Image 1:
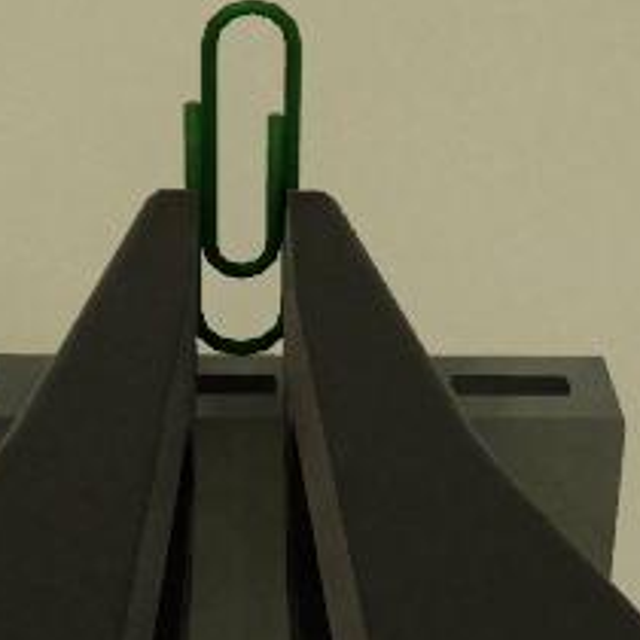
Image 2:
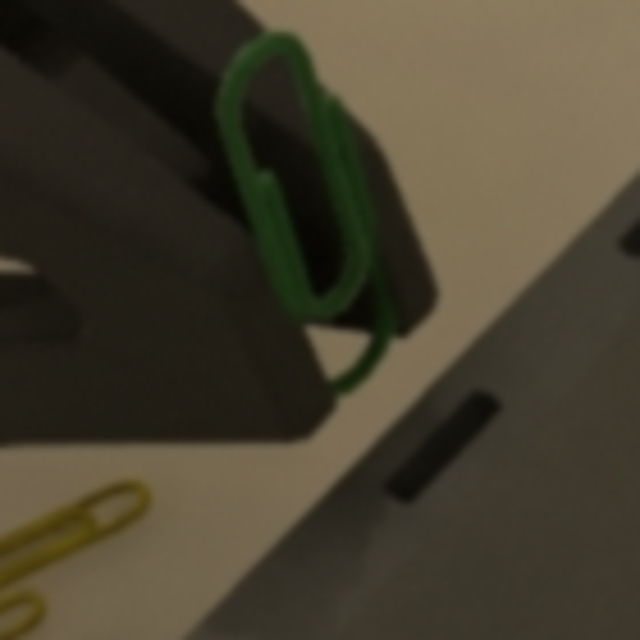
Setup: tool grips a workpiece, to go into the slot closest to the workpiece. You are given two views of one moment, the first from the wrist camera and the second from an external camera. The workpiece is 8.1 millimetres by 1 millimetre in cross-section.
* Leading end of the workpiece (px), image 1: (241, 355)
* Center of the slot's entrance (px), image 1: (218, 384)
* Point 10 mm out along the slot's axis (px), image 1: (218, 272)
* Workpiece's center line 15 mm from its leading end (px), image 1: (242, 180)
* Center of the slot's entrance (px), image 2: (443, 446)
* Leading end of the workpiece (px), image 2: (362, 378)
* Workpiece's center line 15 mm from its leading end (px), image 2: (312, 214)
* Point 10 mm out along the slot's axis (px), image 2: (418, 345)
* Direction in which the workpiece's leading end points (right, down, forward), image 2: [0.20, 0.74, 0.64]
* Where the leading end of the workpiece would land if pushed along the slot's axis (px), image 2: (377, 434)
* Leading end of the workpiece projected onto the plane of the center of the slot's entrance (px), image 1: (240, 418)

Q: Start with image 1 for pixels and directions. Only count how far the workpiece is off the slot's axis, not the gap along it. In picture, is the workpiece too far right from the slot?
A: Yes

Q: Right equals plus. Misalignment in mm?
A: 2 mm

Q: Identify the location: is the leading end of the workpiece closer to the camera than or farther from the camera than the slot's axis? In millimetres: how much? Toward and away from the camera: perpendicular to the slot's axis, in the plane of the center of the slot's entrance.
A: 4 mm closer

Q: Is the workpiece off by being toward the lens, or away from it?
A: Toward the lens, 4 mm.

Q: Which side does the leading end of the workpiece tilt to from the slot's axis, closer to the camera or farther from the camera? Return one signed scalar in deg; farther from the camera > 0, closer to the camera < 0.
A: +2.2

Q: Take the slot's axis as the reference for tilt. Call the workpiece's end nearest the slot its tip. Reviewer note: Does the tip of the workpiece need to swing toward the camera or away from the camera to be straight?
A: The tip needs to swing 2.2° toward the camera.
